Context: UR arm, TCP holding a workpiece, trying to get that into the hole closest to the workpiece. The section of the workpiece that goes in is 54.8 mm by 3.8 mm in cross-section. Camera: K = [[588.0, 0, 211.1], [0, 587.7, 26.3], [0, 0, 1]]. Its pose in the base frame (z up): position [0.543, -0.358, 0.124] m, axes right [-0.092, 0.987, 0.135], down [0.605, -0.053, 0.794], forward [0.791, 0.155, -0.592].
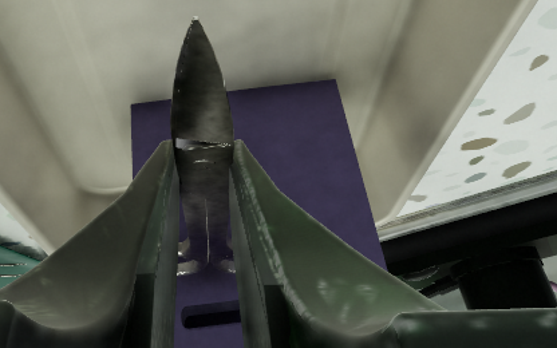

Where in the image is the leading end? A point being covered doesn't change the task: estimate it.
(209, 271)

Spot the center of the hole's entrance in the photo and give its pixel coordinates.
(268, 307)

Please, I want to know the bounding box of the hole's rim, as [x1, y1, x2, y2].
[180, 285, 358, 329]

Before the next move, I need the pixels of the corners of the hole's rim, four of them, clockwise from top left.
(180, 306), (353, 285), (358, 307), (181, 329)

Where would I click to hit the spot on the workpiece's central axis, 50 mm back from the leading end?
(207, 221)

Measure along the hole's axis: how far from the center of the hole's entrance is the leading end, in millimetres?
Unclear from nearly end-on: probably 0 to 10 mm. A look from the side would settle it.

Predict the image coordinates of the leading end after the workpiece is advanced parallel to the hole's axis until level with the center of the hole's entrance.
(210, 273)

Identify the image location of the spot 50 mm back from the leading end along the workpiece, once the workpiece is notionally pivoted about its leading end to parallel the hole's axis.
(202, 222)

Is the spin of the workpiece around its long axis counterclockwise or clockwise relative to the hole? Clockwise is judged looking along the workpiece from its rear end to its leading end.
clockwise

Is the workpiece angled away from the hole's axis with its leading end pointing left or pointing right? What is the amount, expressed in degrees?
left, 1 degree

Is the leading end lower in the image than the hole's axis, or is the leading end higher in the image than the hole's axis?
higher

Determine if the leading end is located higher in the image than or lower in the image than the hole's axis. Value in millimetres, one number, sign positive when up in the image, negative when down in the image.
10.8

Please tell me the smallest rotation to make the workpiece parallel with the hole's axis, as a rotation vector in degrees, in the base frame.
[0, 0, 1]

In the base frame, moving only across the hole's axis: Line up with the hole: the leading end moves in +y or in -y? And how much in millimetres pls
+y, 17.5 mm

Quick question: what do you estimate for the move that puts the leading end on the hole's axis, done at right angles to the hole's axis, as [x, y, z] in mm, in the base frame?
[-2.3, 17.5, 13.3]

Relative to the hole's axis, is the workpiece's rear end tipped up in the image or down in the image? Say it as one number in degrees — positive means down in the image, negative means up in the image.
0

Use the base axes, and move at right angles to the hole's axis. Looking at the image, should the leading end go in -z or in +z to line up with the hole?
+z

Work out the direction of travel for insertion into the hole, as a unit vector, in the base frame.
[0.99, 0.13, 0.00]
